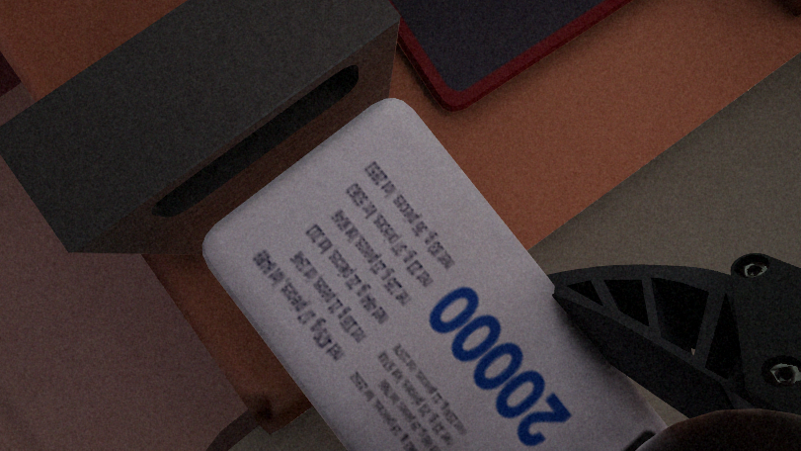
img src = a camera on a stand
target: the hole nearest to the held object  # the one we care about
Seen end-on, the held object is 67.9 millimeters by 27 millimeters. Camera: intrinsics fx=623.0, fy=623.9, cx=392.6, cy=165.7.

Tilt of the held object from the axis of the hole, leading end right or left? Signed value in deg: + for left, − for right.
1
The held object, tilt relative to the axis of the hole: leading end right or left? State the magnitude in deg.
Left, 1 degree
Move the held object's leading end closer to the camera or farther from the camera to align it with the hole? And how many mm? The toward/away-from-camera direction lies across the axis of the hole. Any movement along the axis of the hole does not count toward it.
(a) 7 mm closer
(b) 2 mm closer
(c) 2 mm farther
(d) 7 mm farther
d
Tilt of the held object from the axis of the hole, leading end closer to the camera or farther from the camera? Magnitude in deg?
Closer, 1 degree
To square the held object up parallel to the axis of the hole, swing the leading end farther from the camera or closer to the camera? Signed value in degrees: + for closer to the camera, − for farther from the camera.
-1
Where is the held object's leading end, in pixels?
(297, 165)
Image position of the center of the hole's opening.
(261, 142)
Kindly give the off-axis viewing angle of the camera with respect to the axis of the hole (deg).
76 degrees
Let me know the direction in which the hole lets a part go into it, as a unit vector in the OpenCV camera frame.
[-0.61, -0.79, 0.09]
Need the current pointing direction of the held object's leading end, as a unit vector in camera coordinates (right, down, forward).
[-0.62, -0.78, 0.06]
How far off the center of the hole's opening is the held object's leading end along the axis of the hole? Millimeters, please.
13 mm
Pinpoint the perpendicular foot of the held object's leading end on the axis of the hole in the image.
(287, 178)
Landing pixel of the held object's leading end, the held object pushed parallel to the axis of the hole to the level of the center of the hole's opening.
(270, 129)
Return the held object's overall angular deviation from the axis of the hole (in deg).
2 degrees
